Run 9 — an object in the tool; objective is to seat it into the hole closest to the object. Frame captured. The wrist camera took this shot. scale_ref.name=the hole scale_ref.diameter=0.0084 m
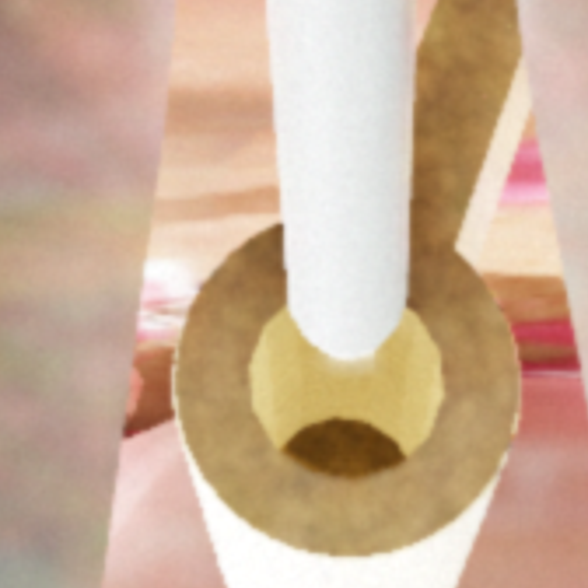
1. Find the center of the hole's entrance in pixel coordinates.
(346, 380)
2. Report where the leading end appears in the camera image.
(347, 325)
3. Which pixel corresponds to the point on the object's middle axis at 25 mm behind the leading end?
(342, 90)
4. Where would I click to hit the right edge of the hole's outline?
(443, 379)
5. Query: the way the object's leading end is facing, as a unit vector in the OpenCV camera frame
[0.05, 0.49, 0.87]
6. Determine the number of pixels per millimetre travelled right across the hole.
23.2
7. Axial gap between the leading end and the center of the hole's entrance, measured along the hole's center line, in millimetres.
Hard to tell when looking along the axis: roughly 5 to 19 mm. A look from the side would settle it.
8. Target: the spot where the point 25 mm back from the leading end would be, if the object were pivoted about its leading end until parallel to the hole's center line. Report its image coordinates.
(352, 183)
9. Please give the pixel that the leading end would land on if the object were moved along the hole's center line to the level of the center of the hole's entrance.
(345, 378)
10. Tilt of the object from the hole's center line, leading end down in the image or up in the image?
down
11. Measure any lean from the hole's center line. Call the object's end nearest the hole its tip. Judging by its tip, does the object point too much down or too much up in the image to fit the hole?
down
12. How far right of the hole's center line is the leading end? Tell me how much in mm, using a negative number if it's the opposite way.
0.0
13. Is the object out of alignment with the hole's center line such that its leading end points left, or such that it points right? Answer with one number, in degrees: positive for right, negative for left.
+1
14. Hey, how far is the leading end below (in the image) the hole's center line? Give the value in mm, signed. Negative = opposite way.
-0.1
